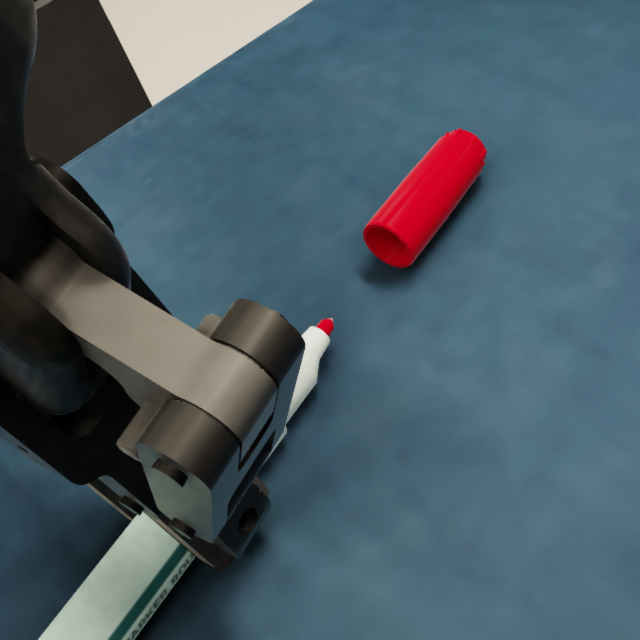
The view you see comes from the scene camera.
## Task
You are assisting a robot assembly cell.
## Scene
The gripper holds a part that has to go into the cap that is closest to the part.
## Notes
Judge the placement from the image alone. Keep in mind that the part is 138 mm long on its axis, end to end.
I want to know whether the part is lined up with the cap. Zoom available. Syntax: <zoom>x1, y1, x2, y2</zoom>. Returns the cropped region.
<zoom>280, 200, 450, 370</zoom>
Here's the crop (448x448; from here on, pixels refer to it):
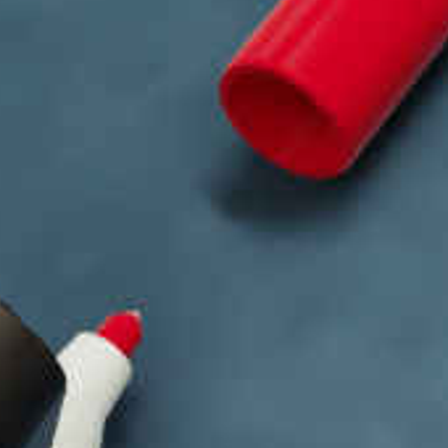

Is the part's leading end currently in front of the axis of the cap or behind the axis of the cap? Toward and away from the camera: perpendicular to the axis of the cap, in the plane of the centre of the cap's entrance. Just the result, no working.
Behind

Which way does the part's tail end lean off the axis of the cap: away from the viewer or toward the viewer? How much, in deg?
1.5° toward
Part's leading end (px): (138, 311)
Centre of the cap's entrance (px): (283, 122)
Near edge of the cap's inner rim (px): (305, 94)
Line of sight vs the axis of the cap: 58.6°
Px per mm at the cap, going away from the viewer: 4.9
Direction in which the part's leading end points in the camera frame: [0.55, -0.71, 0.45]
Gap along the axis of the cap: 27.3 mm
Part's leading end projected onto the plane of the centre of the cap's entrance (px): (280, 132)
